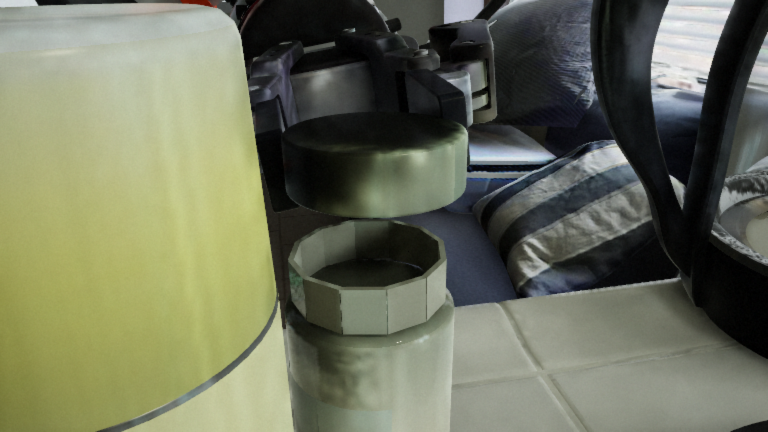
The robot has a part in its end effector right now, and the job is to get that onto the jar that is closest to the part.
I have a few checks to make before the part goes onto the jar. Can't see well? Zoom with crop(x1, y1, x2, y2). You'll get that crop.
crop(280, 60, 560, 340)
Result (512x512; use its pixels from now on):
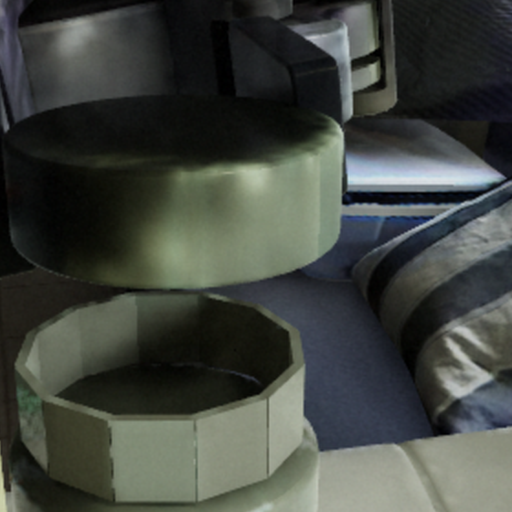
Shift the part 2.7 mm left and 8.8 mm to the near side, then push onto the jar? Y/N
Yes. It's already straight, so go ahead.
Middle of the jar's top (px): x=159, y=347
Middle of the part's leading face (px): x=175, y=230
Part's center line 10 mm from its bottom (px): x=173, y=159
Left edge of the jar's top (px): x=13, y=352
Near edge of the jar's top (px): x=160, y=423
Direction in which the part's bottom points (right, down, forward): [0.02, 0.93, 0.38]
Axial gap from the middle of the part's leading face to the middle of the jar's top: 13.3 mm
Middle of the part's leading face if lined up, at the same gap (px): x=155, y=255
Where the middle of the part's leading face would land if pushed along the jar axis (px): x=177, y=319
